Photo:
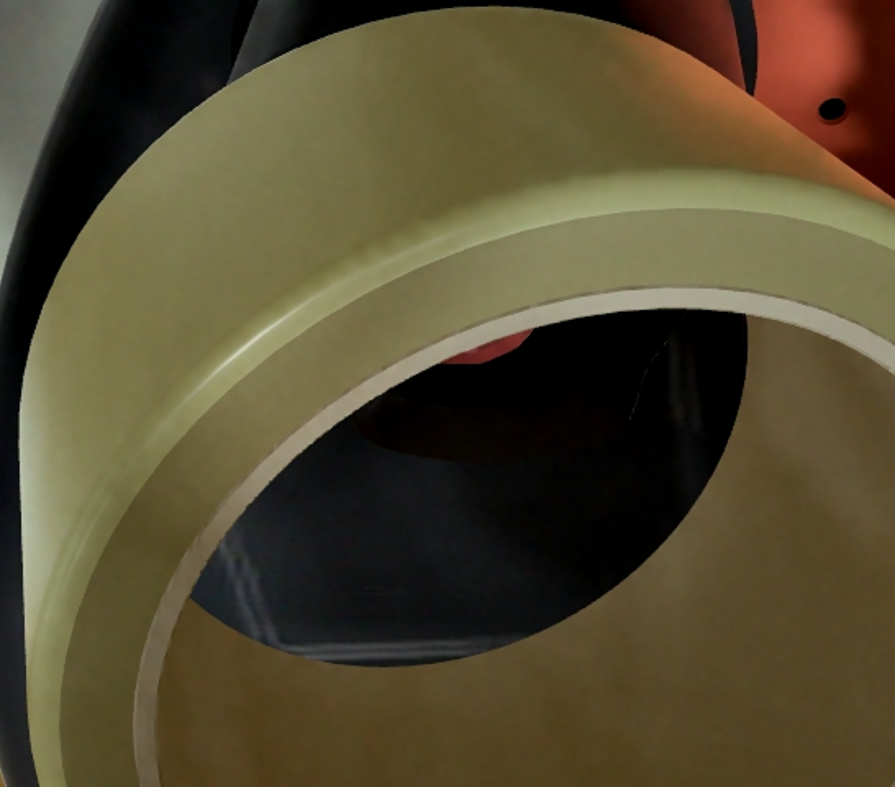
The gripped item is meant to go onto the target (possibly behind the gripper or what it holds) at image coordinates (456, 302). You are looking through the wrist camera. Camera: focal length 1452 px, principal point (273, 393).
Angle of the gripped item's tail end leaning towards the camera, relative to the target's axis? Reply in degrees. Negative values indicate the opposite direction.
+11.3

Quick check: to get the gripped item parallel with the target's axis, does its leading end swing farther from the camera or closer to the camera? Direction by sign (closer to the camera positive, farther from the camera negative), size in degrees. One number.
+11.3

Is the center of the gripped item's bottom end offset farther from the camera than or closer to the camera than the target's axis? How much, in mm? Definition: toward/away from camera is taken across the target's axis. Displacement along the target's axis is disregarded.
0.2 mm closer

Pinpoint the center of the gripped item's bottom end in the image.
(439, 415)

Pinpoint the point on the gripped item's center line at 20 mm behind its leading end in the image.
(489, 510)

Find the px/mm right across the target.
7.7

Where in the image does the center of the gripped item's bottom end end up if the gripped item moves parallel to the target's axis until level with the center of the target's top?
(452, 300)
